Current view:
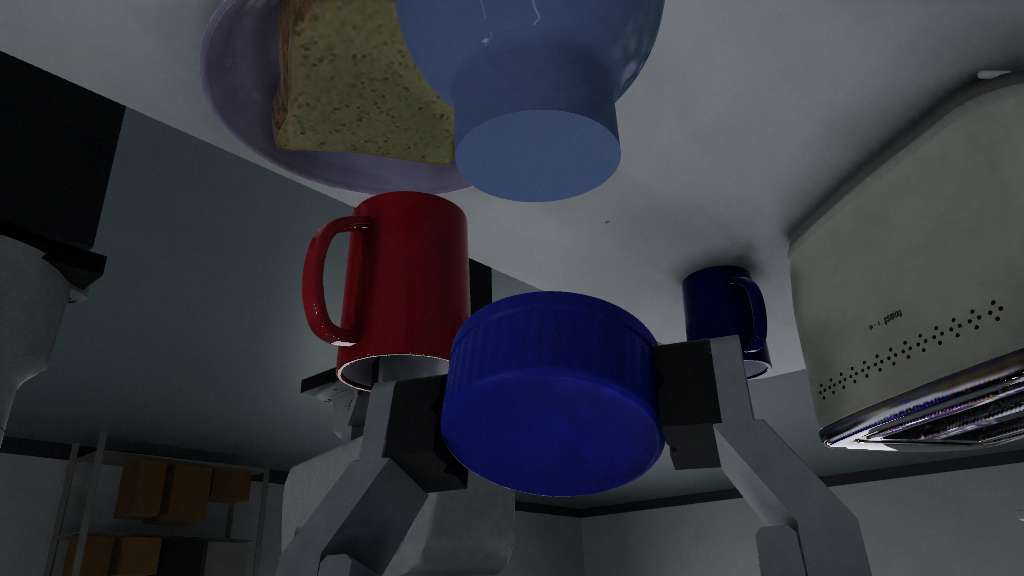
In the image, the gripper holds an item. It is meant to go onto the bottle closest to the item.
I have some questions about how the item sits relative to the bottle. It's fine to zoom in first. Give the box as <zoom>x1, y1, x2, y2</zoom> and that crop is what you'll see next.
<zoom>220, 66, 730, 576</zoom>
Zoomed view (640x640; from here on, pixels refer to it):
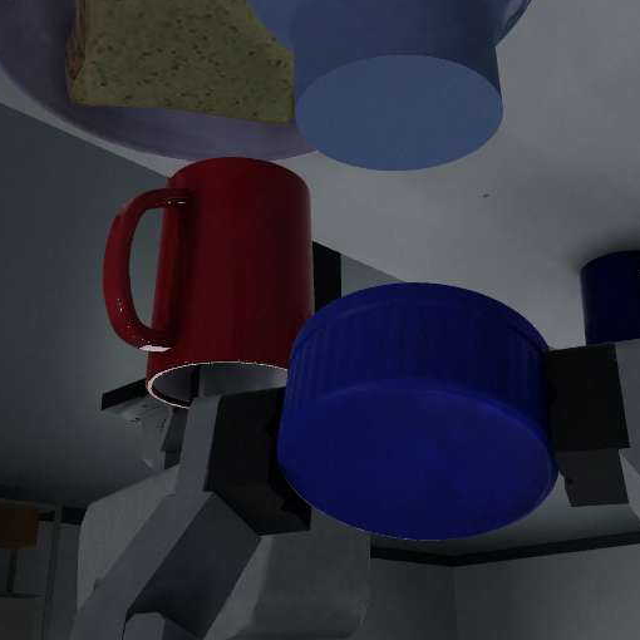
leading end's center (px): [420, 373]
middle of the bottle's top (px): [399, 118]
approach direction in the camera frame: [-0.03, -0.91, 0.41]
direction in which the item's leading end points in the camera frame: [0.09, -0.70, 0.71]
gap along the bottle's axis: 43.0 mm
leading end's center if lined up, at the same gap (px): [412, 362]
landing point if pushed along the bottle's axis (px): [407, 137]
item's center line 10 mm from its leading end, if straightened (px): [424, 437]
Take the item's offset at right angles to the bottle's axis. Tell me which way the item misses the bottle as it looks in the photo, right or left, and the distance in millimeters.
Right, 1.2 millimeters
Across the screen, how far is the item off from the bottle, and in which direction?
1.2 mm to the right
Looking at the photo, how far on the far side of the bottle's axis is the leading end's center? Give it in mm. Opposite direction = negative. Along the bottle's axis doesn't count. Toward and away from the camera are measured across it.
5.7
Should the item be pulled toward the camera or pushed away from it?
pulled
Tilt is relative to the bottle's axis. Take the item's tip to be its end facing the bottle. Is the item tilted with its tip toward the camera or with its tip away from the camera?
It's tilted 22° with its tip away from the camera.
